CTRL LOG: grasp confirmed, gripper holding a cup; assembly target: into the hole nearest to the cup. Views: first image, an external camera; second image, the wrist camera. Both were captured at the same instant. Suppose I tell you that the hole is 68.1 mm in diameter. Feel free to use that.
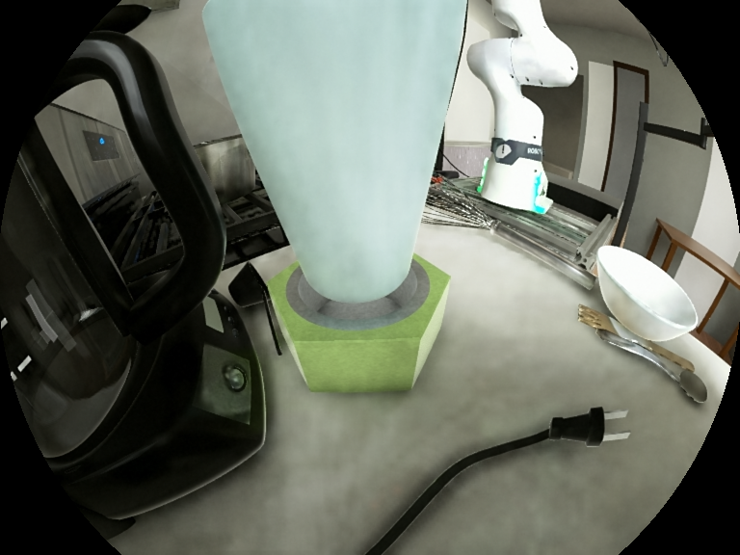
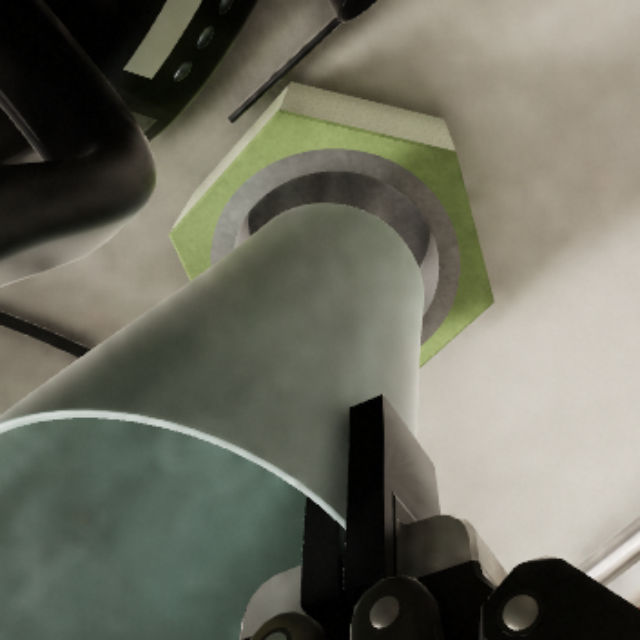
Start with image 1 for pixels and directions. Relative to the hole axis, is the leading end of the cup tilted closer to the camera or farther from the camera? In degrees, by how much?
farther, 12°
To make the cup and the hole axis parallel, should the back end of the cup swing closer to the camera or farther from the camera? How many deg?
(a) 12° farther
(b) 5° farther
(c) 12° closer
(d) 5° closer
a
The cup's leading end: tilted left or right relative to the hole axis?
right
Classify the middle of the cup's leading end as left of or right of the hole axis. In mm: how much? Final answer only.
right, 0.4 mm
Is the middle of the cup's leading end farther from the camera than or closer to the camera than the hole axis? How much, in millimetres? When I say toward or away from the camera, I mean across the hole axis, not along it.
farther, 0.1 mm
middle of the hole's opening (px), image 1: (357, 278)
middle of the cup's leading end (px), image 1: (357, 264)
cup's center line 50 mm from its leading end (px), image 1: (349, 180)
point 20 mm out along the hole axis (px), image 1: (355, 247)
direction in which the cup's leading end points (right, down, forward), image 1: [0.04, 0.69, 0.72]
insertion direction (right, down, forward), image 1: [0.02, 0.83, 0.56]
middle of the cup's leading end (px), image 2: (336, 283)
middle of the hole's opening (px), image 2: (337, 270)
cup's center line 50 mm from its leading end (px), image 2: (291, 368)
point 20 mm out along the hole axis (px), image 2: (334, 297)
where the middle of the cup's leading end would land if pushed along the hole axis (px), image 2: (337, 271)
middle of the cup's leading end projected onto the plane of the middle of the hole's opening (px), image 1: (357, 278)
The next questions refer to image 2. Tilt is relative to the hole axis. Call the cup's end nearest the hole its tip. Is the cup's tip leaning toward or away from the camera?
It's leaning toward the camera.
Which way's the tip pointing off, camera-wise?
Toward the camera.
